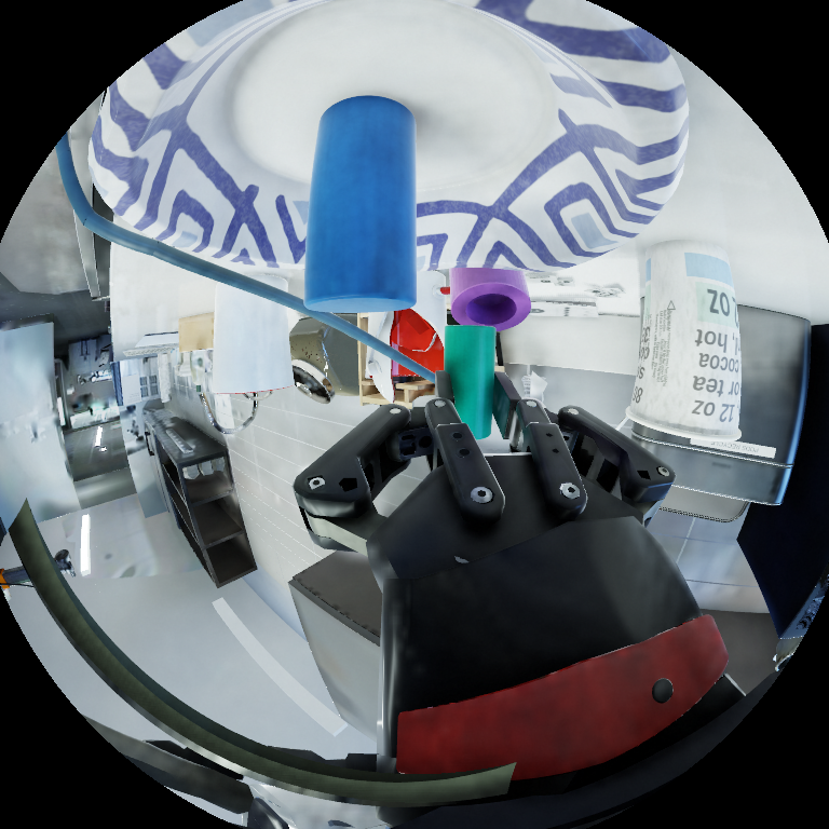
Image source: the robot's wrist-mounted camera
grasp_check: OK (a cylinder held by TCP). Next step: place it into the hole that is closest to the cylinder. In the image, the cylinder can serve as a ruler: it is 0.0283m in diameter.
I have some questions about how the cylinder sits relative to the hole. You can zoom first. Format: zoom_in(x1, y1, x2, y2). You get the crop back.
zoom_in(370, 250, 590, 470)
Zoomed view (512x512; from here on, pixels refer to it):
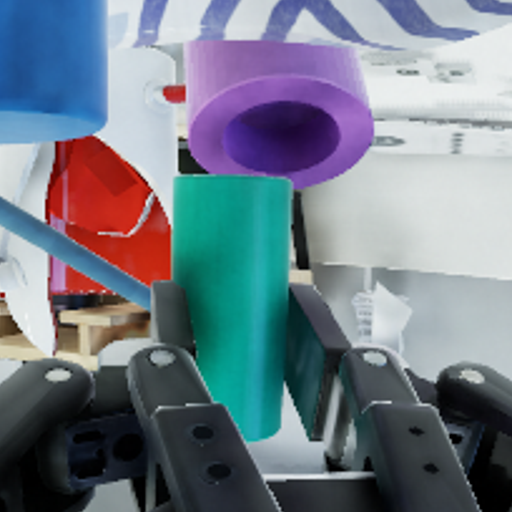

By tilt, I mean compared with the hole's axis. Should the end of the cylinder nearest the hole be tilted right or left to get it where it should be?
left

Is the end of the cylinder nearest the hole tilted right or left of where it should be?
right

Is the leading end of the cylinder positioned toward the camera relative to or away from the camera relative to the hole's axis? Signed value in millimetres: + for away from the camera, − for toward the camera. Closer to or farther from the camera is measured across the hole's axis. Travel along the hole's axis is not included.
-4.2

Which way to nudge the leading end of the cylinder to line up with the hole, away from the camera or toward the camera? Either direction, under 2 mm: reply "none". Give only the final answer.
Away

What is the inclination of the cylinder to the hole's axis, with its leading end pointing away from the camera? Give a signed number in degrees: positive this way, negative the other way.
-32

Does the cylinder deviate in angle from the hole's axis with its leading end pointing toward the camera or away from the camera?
Toward

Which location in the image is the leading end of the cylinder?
[232, 176]

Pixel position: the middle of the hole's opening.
[281, 139]

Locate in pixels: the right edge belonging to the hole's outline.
[340, 136]

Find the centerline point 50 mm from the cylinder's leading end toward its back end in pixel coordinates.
[226, 384]

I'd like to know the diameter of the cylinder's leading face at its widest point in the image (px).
120 px

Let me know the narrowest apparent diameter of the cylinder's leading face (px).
5 px

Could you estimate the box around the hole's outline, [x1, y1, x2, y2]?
[222, 101, 340, 173]

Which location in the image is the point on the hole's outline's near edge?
[279, 101]

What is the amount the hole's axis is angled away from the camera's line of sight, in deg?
53°

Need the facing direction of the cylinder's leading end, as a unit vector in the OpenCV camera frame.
[0.00, -0.97, -0.25]

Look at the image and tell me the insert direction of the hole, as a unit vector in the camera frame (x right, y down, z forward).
[0.04, -0.95, 0.31]

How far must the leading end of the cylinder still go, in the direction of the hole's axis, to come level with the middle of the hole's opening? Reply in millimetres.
13.2 mm

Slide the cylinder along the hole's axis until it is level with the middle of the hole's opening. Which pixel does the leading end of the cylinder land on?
[229, 132]

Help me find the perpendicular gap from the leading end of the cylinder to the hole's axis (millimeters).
13.4 mm
